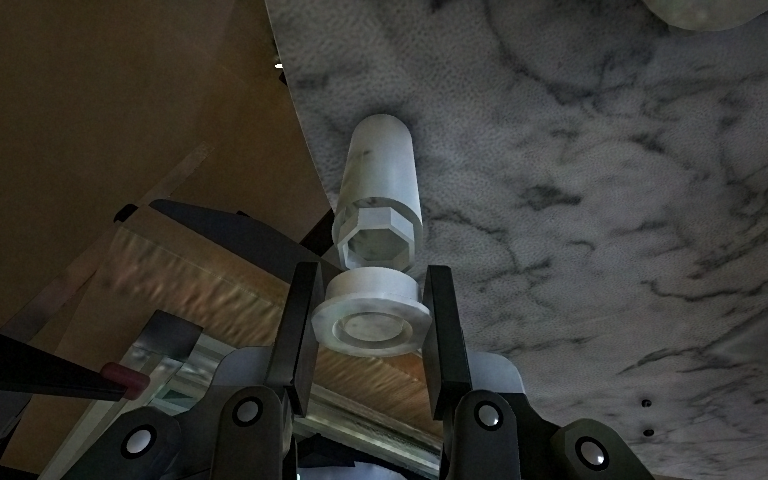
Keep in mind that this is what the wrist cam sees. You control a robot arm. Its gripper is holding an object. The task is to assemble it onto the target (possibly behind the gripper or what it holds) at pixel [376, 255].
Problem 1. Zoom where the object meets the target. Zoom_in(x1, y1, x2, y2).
zoom_in(270, 170, 440, 340)
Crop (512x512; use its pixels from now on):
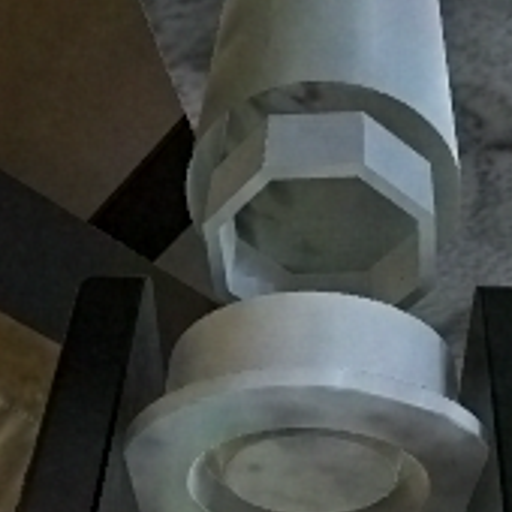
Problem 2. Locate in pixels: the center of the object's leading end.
(313, 375)
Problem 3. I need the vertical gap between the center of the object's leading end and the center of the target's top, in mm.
3.6 mm
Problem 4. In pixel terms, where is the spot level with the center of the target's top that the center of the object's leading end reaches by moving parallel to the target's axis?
(314, 348)
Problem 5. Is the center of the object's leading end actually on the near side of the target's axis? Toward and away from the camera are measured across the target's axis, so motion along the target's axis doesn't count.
No
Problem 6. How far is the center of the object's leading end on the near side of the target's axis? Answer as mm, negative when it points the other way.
-12.3
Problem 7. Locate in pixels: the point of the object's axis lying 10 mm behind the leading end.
(310, 466)
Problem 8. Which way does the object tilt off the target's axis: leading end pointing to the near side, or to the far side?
Near side
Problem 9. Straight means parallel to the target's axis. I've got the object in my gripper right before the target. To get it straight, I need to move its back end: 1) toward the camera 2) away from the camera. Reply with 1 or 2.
1
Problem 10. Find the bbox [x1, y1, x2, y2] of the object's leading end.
[170, 289, 455, 444]
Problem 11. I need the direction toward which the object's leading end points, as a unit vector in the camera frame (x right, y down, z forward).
[0.01, -0.76, 0.65]
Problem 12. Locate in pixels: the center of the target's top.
(321, 257)
